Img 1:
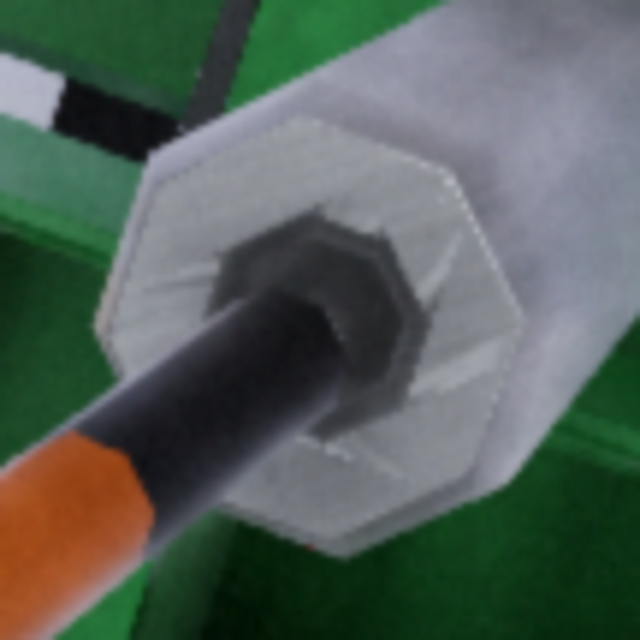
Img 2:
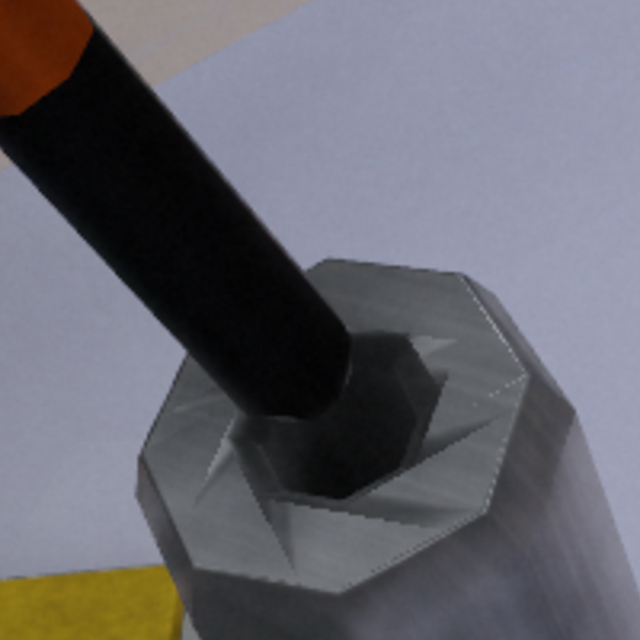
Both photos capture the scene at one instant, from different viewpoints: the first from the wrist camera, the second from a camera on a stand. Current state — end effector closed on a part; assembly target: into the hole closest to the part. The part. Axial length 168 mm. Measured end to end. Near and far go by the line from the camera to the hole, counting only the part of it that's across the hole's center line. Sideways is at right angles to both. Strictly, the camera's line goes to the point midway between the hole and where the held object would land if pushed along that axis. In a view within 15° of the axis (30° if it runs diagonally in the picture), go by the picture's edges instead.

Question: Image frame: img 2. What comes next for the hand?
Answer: Tilt the part's back end 11° to the right and 7° toward the viewer, pivoting on its leading end. Then slide it straight in.
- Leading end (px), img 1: (302, 340)
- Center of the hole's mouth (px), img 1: (313, 329)
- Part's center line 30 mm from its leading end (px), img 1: (59, 526)
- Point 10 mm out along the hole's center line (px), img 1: (275, 360)
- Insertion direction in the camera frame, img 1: [0.20, -0.10, 0.97]
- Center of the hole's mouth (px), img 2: (332, 413)
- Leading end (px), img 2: (316, 390)
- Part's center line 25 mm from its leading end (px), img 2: (59, 96)
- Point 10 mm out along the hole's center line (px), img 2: (279, 303)
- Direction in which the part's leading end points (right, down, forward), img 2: [0.48, 0.68, 0.55]
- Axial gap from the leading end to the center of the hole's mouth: 2 mm
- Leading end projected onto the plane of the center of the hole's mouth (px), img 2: (328, 414)
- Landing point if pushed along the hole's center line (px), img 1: (310, 333)
